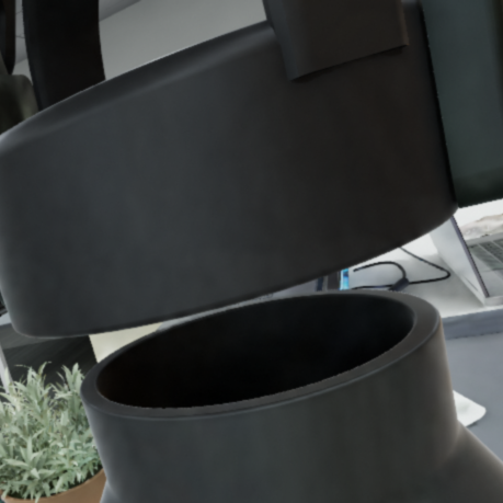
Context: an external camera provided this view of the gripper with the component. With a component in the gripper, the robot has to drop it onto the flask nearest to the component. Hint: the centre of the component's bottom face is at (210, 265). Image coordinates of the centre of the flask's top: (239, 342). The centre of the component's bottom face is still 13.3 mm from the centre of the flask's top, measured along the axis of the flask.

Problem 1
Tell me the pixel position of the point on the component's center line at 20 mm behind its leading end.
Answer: (173, 126)
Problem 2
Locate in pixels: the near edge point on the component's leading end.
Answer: (219, 311)
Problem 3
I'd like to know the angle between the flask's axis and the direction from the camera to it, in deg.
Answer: 73
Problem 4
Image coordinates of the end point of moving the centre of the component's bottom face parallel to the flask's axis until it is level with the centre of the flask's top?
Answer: (232, 350)
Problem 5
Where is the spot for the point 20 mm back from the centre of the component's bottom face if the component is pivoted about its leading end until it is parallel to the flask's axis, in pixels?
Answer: (175, 126)
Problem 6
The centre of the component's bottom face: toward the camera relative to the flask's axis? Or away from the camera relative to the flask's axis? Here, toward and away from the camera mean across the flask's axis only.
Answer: Toward
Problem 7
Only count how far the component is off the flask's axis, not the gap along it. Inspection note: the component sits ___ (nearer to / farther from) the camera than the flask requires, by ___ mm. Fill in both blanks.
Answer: Nearer to, 3.2 mm
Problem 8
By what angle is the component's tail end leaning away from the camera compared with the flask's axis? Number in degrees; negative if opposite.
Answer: 0
